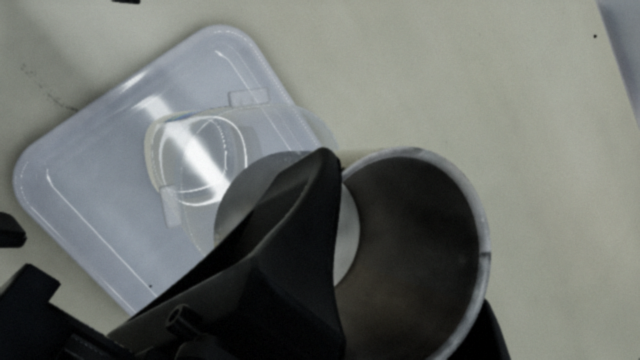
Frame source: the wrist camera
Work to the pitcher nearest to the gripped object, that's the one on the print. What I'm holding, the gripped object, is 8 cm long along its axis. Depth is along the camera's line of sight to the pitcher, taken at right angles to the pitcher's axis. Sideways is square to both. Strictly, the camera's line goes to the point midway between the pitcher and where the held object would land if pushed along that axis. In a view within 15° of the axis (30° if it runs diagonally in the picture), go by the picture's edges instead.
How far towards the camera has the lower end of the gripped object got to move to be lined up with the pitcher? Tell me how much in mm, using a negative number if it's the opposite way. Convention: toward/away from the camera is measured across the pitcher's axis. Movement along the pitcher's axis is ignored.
+14

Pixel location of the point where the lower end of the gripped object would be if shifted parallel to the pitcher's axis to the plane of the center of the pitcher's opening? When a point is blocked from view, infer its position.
(282, 225)

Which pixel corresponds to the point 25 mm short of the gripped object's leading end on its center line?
(318, 239)

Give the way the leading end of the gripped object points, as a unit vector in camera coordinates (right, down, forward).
[-0.47, -0.04, 0.88]

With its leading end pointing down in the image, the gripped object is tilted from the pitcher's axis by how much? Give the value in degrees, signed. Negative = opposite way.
+6

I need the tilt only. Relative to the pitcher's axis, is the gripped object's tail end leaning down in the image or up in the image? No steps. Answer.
Up

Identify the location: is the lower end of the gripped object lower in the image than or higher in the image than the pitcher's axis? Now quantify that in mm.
12 mm lower

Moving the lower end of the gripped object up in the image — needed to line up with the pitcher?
Yes

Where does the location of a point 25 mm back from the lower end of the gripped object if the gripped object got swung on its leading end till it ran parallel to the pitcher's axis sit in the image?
(316, 245)

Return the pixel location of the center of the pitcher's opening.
(270, 189)

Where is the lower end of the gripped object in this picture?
(291, 231)

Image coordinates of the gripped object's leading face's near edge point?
(222, 196)

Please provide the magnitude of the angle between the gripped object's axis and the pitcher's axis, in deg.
6
